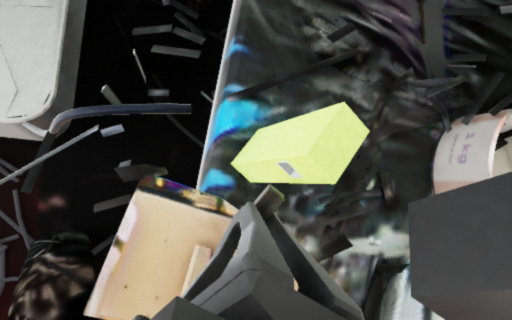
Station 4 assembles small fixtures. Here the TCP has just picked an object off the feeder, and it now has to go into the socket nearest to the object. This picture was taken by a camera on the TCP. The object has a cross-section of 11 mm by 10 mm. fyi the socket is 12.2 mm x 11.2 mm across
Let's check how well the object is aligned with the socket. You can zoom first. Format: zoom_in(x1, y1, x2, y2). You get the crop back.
zoom_in(240, 140, 340, 240)
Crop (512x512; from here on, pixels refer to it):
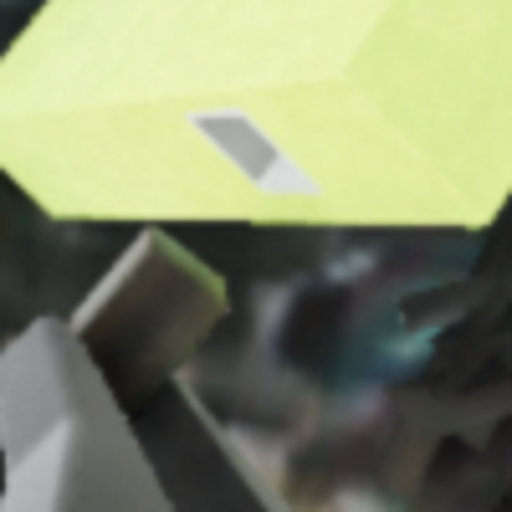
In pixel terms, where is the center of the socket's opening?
(251, 152)
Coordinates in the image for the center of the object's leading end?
(190, 264)
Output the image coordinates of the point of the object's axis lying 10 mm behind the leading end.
(133, 331)
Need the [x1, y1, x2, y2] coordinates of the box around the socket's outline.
[192, 115, 312, 186]
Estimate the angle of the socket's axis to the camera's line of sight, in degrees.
69
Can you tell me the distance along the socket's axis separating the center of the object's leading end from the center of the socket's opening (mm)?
16
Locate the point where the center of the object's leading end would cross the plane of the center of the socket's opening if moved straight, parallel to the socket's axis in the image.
(270, 153)
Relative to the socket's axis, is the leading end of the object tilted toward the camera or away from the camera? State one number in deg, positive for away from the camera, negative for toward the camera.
-27
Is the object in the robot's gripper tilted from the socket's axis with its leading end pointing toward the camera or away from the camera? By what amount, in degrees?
27° toward
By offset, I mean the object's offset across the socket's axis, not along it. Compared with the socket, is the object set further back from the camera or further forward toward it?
Further forward
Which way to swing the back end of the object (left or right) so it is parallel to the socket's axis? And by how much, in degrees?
4° right
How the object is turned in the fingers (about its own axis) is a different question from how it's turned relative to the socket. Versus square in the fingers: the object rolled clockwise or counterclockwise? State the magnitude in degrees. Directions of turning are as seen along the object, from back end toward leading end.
14° counterclockwise
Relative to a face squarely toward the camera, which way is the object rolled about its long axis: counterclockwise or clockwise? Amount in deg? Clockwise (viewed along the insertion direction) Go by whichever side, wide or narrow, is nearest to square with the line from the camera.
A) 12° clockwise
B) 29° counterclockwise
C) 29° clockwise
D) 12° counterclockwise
A
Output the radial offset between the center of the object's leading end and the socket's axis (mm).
4
